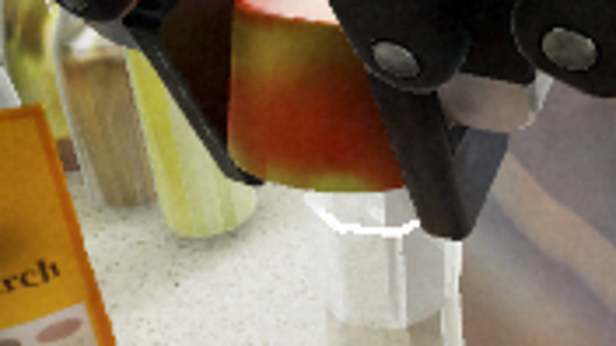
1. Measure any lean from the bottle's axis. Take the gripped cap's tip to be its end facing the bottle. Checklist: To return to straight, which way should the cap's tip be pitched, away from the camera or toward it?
The tip should be pitched 14° away from the camera.

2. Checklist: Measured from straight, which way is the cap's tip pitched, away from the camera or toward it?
The tip is pitched 14° toward the camera.

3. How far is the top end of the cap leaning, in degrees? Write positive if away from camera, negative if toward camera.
+14°

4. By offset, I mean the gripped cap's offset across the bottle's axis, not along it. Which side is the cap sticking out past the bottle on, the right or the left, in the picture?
left

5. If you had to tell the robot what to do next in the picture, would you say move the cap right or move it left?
I'd say move it right.

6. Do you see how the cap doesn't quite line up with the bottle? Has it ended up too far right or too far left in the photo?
It's ended up too far left.

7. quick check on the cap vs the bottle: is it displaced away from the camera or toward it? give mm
toward the camera, 4.6 mm

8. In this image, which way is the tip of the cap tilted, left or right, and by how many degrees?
Left, 9 degrees
